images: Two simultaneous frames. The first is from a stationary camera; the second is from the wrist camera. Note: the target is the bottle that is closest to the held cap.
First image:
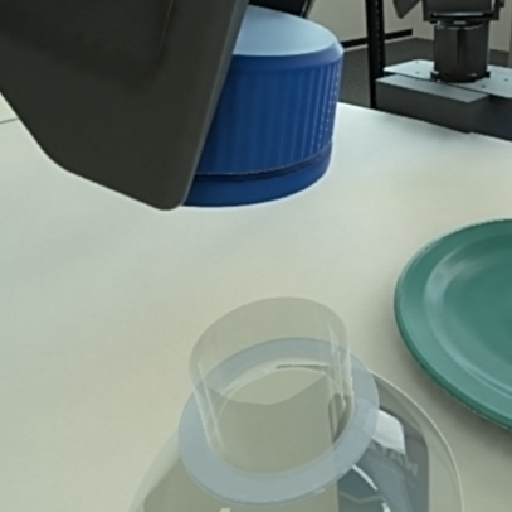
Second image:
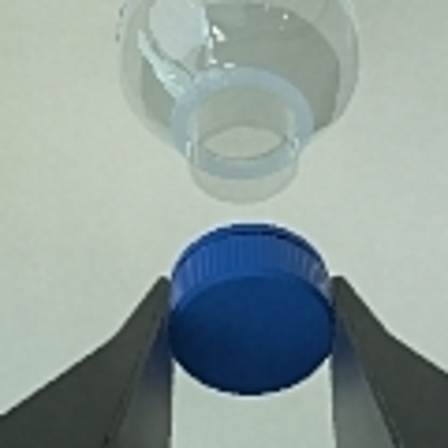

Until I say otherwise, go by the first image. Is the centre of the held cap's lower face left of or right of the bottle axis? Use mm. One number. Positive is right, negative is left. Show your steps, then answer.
Leading end at [209, 146], bottle at [270, 346]
Gap along the axis ≈ 32.7 mm
Pushed straight on, it lands at [249, 346]
Its miss has a component of 20.4 px left
Scale that way ≈ 6.81 px/mm
Offset = 20.4 / 6.81 = 3.0 mm
Answer: -3.0
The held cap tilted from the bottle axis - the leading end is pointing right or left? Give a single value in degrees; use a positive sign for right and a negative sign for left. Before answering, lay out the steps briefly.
Leading end at [209, 146]
10 mm back along its center line: [211, 66]
If it were straight, that would be at [193, 65]
The difference has a component of 17.7 px right
At about 9.02 px/mm, that's 17.7 / 9.02 = 2.0 mm
Its back end leans asin(2.0 / 10) = 12° that way, so its leading end points left
Answer: -12
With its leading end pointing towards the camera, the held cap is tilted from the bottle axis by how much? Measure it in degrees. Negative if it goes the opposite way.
-5
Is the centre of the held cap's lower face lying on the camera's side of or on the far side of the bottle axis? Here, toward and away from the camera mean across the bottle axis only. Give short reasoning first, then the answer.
The first image: leading end at [209, 146], bottle at [270, 346]
The second image: leading end at [249, 288], bottle at [243, 163]
Let g be the gap along the axis, d the offset away from the first image's camera, and s the offset to the right in the first image
s ≈ -3.0 mm
In the first image it looks 25.1 mm out along the axis: 0.75 g + 0.67 d + 0.02 s = 25.1
In the second image it looks 0.0 mm across the axis (right is positive): -0.93 d - 0.37 s = 0.0
Solving: g = 32.5 mm, d = 1.2 mm
Answer: Far side
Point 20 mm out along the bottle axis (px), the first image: [250, 233]
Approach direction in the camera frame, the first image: [0.05, 0.90, 0.44]
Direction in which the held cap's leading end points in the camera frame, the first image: [-0.17, 0.88, 0.45]
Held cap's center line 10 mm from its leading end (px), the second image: [251, 321]
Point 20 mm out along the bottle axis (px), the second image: [246, 229]
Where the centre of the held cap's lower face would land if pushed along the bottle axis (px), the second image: [244, 175]
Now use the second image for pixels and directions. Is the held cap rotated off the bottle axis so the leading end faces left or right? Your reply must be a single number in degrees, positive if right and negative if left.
-1
